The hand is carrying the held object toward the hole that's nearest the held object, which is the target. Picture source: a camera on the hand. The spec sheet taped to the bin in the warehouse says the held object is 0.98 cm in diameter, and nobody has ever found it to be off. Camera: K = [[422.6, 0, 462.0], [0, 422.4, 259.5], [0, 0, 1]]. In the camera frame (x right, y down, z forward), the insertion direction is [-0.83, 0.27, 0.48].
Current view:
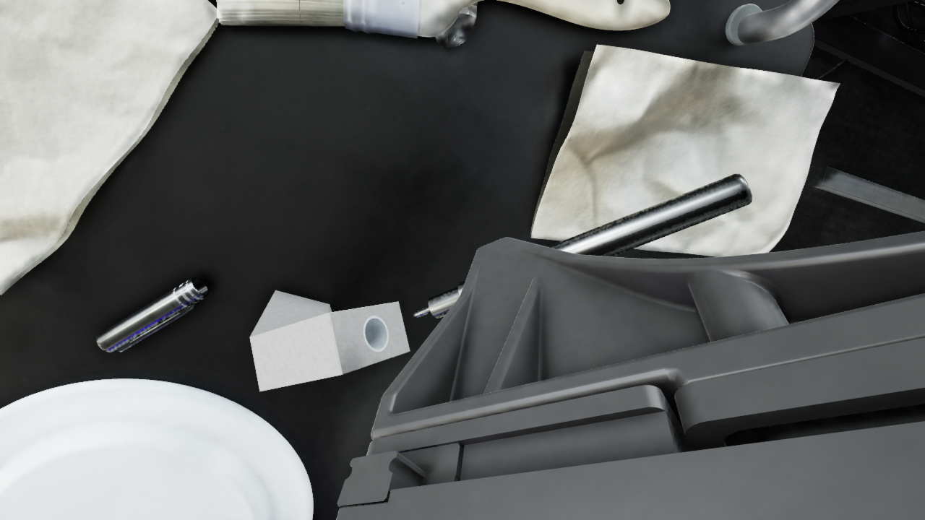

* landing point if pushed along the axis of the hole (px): (360,329)
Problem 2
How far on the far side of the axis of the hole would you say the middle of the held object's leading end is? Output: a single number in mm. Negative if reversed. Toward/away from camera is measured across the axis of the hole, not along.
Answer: -8
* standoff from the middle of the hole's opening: 26 mm
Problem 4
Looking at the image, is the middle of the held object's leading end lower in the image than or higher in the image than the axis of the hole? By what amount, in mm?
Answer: higher, 3 mm
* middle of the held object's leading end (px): (413,315)
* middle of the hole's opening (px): (376,333)
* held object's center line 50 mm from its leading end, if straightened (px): (544,280)
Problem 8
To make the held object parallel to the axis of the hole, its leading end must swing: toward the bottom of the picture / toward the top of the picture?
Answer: up
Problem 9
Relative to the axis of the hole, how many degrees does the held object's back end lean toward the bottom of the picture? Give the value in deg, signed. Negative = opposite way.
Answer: -5
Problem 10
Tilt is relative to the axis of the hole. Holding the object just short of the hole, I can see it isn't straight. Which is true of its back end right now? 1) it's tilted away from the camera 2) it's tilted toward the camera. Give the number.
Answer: 1
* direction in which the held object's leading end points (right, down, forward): [-0.84, 0.36, 0.41]
